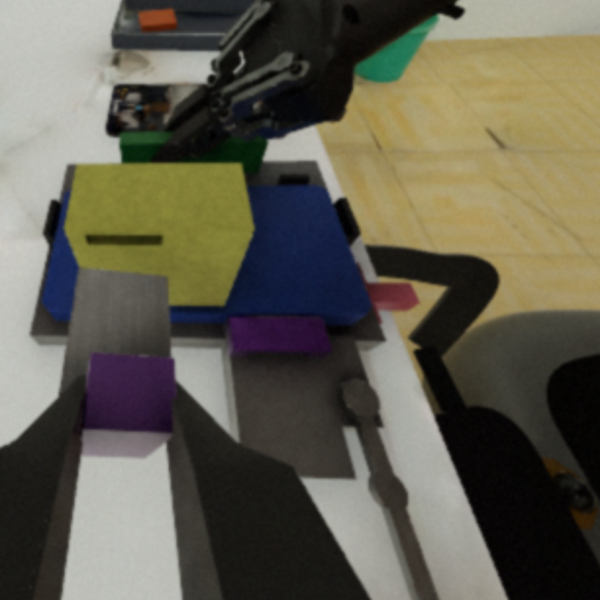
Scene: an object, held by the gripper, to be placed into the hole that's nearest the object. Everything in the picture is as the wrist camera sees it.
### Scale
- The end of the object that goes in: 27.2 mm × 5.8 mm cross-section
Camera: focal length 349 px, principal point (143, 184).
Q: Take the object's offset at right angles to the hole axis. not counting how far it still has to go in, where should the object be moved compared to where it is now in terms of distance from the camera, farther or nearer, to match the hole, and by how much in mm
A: farther, 13.9 mm
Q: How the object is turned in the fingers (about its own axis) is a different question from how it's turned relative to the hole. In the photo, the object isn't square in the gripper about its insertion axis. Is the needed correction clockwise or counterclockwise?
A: Counterclockwise
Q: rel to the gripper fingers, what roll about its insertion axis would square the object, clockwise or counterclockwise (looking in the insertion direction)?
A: counterclockwise
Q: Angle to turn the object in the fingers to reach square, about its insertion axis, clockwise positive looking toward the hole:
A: -7°
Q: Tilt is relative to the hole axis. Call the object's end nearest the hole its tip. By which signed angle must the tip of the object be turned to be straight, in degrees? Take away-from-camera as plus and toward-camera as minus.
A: -6°
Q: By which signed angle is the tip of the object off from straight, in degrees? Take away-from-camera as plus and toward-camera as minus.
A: +6°
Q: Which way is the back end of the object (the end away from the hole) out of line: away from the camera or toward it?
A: Toward it
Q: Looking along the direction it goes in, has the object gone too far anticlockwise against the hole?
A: No
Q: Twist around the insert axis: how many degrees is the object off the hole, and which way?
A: 12°, clockwise
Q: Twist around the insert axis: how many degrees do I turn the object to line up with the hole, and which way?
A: 12°, counterclockwise
